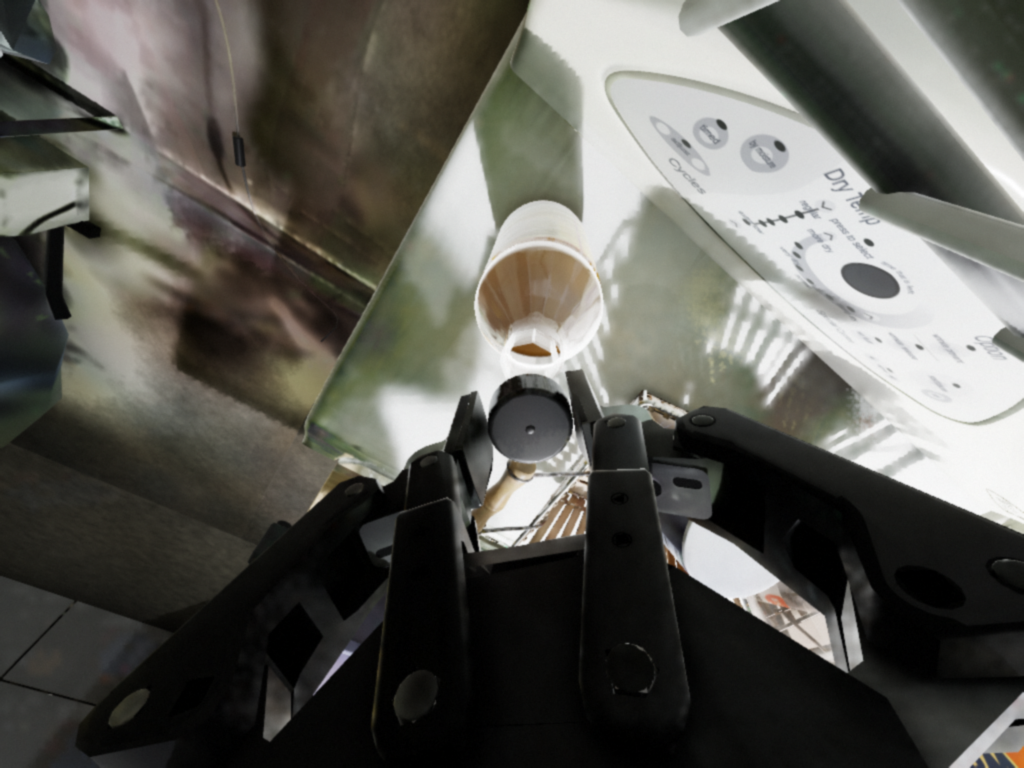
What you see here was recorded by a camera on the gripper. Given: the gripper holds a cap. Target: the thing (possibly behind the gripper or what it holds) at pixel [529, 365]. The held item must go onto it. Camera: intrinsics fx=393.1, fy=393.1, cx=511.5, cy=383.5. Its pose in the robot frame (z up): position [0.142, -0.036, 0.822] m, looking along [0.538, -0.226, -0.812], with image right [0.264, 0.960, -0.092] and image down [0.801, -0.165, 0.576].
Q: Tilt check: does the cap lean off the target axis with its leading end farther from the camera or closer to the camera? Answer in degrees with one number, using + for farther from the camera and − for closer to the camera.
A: 11
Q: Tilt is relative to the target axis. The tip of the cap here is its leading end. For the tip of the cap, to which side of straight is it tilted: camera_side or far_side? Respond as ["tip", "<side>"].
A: ["tip", "far_side"]
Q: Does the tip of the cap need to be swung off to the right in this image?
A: Yes.
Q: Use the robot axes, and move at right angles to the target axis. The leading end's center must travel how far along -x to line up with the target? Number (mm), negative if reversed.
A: 2.9
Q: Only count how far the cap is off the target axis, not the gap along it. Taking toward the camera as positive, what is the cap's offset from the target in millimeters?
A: -2.4 mm
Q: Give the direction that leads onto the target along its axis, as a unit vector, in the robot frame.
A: [0.00, 0.00, -1.00]
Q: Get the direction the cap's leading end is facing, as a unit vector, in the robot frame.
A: [0.16, -0.11, -0.98]
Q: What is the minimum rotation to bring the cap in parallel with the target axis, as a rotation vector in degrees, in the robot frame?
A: [6, 9, 0]
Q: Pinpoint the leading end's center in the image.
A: [529, 411]
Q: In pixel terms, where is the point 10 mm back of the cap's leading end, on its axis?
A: [529, 424]
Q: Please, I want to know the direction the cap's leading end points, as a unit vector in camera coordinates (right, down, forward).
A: [0.03, -0.42, 0.91]
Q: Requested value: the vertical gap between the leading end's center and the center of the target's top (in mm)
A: 26.7 mm
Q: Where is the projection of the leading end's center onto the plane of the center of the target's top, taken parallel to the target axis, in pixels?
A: [532, 370]
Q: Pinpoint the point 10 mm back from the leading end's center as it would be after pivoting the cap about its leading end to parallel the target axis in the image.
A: [527, 429]
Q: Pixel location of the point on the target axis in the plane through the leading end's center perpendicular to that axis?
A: [524, 405]
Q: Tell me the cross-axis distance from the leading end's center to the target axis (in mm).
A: 3.0 mm
